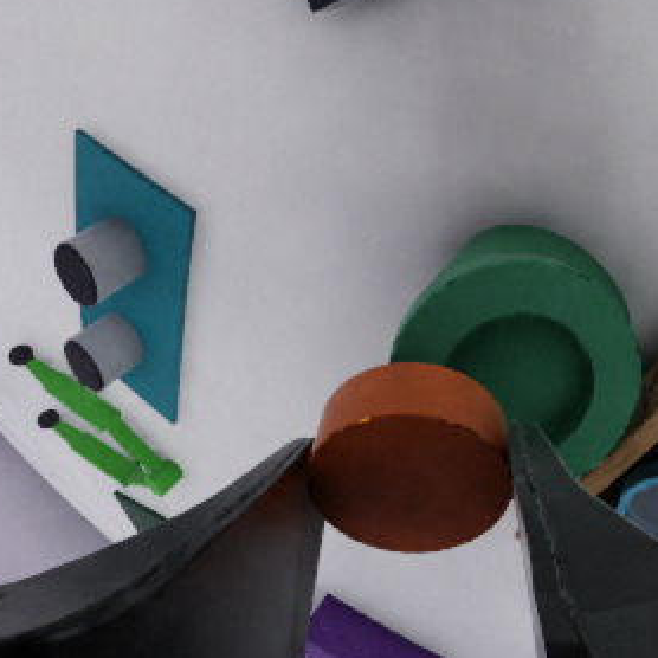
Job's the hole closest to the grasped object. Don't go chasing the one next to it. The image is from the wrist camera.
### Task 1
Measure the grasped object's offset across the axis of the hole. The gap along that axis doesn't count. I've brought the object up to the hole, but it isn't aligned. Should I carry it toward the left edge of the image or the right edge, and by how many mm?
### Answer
The right edge, 24 mm
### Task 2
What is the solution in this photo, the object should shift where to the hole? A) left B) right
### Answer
B
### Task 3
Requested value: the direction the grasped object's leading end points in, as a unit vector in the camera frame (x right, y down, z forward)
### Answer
[0.07, -0.37, 0.93]
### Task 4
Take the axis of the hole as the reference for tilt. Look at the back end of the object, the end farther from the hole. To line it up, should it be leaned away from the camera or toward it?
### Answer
Toward it
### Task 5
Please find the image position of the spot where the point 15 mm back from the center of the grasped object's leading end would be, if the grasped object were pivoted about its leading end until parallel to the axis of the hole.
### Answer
(410, 475)
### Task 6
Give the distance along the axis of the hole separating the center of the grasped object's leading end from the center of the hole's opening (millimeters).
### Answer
27 mm
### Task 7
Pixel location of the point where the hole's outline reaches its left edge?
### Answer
(439, 404)
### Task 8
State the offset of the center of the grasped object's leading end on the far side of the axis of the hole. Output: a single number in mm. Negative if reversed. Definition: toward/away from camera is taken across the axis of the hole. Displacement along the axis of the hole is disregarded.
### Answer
-6
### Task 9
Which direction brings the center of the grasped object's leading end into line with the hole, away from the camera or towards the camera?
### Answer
Away
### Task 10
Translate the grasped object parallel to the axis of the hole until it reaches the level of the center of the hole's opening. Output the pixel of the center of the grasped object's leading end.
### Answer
(415, 386)
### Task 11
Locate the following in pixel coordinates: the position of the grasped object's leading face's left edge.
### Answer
(323, 445)
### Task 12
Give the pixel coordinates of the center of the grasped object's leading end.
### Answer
(412, 437)
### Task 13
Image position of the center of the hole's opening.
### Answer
(517, 389)
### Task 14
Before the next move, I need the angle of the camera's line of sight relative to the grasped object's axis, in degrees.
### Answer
42 degrees
